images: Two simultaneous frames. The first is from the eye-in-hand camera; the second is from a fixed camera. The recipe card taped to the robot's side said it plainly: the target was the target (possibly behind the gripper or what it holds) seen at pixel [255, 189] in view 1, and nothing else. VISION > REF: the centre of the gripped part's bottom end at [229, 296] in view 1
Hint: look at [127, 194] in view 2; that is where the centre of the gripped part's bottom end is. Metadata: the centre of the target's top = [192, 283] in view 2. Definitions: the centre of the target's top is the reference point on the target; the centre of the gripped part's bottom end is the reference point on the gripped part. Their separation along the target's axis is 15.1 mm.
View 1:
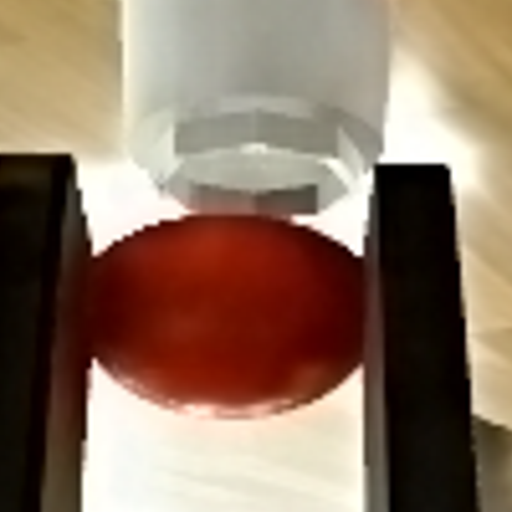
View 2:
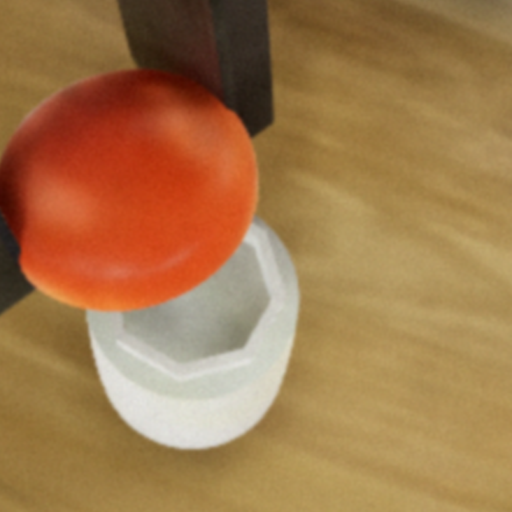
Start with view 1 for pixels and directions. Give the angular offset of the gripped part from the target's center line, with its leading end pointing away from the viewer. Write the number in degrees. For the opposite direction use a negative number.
14
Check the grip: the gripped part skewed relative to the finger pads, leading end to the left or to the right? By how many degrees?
0 deg
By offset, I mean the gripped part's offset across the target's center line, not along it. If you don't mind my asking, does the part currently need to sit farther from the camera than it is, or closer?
farther
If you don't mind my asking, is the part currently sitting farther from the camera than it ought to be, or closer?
closer
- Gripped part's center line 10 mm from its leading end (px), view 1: [227, 386]
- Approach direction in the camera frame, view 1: [0.02, -0.94, 0.34]
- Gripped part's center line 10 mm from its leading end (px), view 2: [107, 137]
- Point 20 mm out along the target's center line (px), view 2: [193, 226]
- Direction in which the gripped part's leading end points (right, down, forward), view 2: [0.02, 0.58, 0.81]
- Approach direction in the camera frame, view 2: [-0.14, 0.41, 0.90]
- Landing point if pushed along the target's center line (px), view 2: [135, 240]
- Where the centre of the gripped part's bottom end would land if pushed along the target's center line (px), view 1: [232, 155]
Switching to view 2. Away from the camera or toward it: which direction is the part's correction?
Toward the camera.
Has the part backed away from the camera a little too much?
Yes
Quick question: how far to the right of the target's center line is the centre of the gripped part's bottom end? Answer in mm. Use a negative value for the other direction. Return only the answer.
-6.8
